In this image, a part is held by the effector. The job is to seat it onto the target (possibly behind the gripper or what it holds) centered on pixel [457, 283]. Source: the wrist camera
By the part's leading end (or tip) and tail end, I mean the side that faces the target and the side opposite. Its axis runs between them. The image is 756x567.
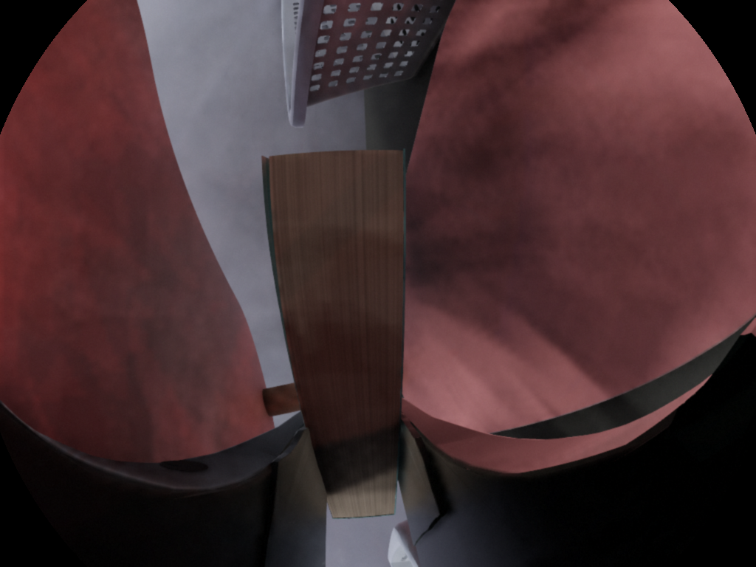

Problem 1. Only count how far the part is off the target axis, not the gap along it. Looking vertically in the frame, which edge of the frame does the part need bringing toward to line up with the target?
The bottom edge
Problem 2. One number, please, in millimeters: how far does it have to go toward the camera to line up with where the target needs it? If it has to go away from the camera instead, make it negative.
+15.0 mm
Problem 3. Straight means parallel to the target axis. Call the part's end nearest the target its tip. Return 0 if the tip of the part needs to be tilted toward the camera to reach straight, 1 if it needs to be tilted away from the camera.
1
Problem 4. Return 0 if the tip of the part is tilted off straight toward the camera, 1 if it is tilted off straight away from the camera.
0
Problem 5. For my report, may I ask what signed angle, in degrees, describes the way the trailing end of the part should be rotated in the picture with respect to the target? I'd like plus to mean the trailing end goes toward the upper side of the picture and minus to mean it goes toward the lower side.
-9°
